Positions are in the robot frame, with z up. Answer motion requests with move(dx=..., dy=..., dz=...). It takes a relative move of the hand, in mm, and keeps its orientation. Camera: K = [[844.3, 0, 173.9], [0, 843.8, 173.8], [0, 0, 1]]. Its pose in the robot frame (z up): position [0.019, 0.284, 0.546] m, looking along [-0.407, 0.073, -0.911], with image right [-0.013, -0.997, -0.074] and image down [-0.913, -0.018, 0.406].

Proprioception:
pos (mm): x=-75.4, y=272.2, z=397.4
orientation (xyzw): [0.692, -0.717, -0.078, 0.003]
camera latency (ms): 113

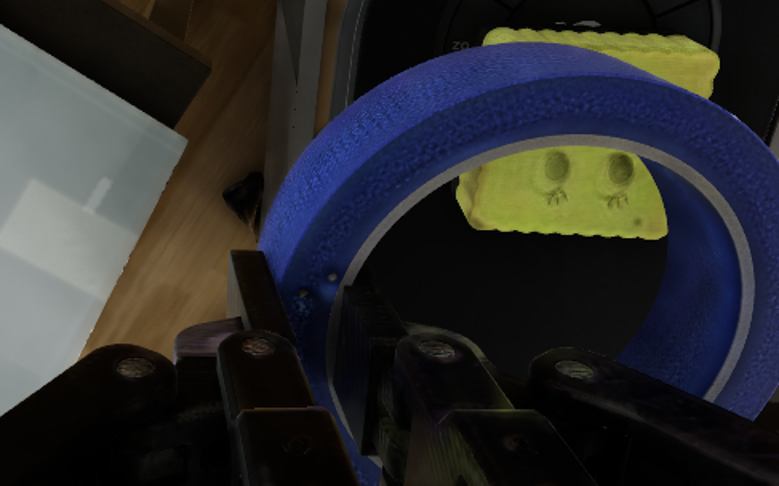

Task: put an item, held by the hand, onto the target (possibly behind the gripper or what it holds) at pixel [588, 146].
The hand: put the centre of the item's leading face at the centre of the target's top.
move(dx=16.3, dy=-30.8, dz=-36.1)
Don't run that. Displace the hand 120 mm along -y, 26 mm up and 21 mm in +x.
move(dx=21.0, dy=-120.0, dz=26.0)
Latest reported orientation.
[0.692, -0.717, -0.078, 0.003]
